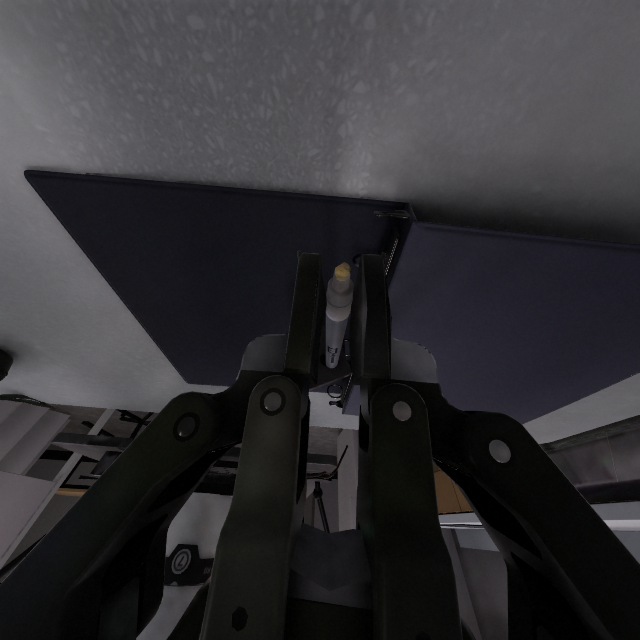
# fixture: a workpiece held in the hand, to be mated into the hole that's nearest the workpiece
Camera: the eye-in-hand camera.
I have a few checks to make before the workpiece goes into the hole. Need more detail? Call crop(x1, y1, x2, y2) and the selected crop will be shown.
crop(280, 320, 380, 420)
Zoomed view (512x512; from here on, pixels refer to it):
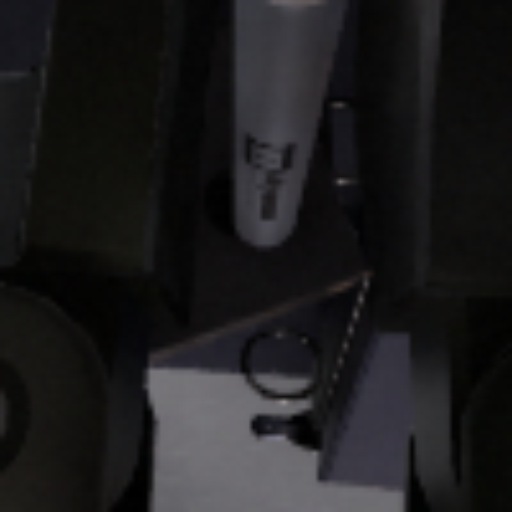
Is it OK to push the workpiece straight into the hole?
No. Swing the workpiece's back end 5° right and 2° down in the image, pivoting on its leading end. Shift the workpiece 4 mm left and 3 mm up in the image. Then guide it straight in.
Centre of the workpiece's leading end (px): [264, 217]
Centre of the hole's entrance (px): [240, 201]
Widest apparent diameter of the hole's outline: 73 px
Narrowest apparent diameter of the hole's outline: 71 px
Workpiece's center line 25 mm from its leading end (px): [268, 179]
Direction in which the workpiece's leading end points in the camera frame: [0.02, 0.41, 0.91]
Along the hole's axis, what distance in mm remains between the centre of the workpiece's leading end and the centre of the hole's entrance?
Can't tell exactly when looking along the axis: roughly 0 to 16 mm. A side view would help.
